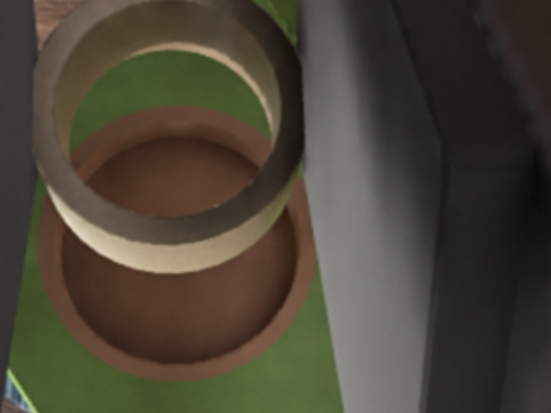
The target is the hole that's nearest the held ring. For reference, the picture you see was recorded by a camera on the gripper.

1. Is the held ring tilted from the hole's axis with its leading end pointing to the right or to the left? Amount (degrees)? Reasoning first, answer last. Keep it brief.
Leading end at (170,146)
10 mm back along its center line: (167,109)
If it were straight, that would be at (166,113)
The difference has a component of 1.3 px to the right
At about 13.8 px/mm, that's 1.3 / 13.8 = 0.1 mm
Its rear end leans asin(0.1 / 10) = 1° that way, so its leading end points to the left
Answer: 1° left

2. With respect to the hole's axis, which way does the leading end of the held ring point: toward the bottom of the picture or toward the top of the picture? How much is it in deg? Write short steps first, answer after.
Leading end at (170,146)
10 mm back along its center line: (167,109)
If it were straight, that would be at (166,113)
The difference has a component of 3.5 px toward the top of the picture
At about 13.3 px/mm, that's 3.5 / 13.3 = 0.3 mm
Its rear end leans asin(0.3 / 10) = 2° that way, so its leading end points toward the bottom of the picture
Answer: 2° down

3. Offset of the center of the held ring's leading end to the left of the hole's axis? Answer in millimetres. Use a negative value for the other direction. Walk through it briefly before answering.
Leading end at (170,146), hole at (176,240)
Gap along the axis ≈ 33.8 mm
Pushed straight in, it lands at (180,224)
Its miss has a component of 3.8 px to the right
Scale that way ≈ 9.53 px/mm
Offset = 3.8 / 9.53 = 0.4 mm
Answer: -0.4

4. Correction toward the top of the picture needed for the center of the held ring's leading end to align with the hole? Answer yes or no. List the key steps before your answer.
Leading end at (170,146), hole at (176,240)
Gap along the axis ≈ 33.8 mm
Pushed straight in, it lands at (180,224)
Its miss has a component of 15.1 px toward the top of the picture
Scale that way ≈ 9.39 px/mm
Offset = 15.1 / 9.39 = 1.6 mm
Answer: No
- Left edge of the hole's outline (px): (53,240)
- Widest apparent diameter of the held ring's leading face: 258 px
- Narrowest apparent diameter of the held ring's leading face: 247 px
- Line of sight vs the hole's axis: 10°
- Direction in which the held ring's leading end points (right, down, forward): [0.01, 0.26, 0.97]
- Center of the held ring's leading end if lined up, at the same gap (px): (165,166)
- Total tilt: 2°
